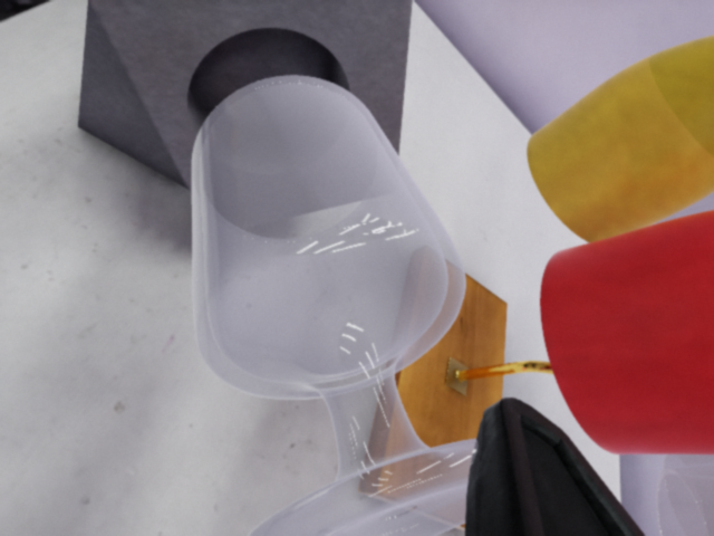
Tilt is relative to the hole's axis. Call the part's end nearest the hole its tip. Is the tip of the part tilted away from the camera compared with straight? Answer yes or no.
yes
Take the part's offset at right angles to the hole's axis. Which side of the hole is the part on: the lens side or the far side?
the lens side
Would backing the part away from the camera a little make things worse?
No
